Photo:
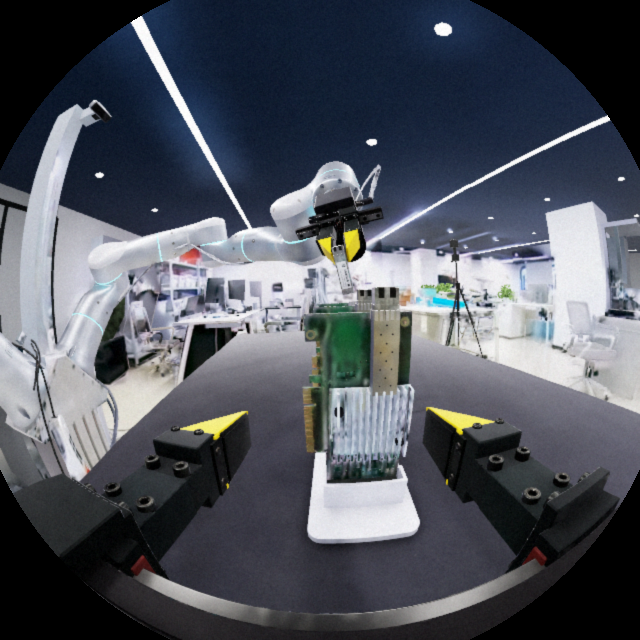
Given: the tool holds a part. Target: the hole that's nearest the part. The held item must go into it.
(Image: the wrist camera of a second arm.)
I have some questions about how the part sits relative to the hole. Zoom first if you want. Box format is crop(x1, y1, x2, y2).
crop(310, 230, 410, 330)
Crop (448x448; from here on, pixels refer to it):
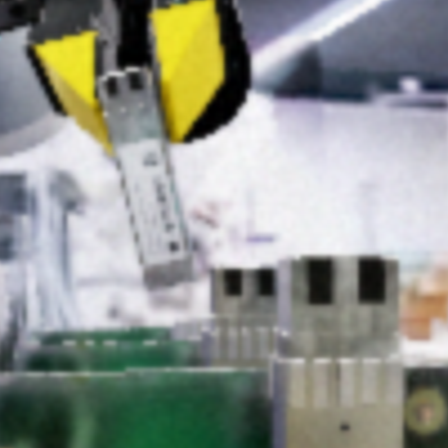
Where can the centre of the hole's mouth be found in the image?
(203, 319)
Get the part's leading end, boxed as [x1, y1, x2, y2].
[146, 278, 200, 292]
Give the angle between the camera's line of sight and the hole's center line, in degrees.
88°
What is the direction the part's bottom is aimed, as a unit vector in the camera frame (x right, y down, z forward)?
[0.23, 0.96, 0.14]
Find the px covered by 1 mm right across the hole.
3.8
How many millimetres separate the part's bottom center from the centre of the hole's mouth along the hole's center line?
9 mm
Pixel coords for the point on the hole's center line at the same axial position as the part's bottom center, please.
(202, 284)
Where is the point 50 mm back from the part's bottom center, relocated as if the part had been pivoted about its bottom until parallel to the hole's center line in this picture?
(166, 95)
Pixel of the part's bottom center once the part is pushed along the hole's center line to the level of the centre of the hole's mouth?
(174, 320)
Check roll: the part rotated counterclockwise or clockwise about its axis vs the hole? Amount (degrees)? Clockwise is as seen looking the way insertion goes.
Can't tell exactly from this view: probably between 41° clockwise and 0°. I'd look again from closer, or from another side.
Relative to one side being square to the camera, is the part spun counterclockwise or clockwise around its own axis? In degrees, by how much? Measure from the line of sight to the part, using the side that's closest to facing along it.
Unclear from this view: probably between 21° clockwise and 19° counterclockwise. I'd look again from closer, or from another side.
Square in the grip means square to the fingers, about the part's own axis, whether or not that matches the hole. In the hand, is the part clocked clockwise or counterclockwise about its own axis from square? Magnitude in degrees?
Unclear from this view: somewhere between 28° clockwise and 12° counterclockwise. I'd look again from closer, or from another side.
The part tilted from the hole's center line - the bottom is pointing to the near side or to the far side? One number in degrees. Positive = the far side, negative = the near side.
4
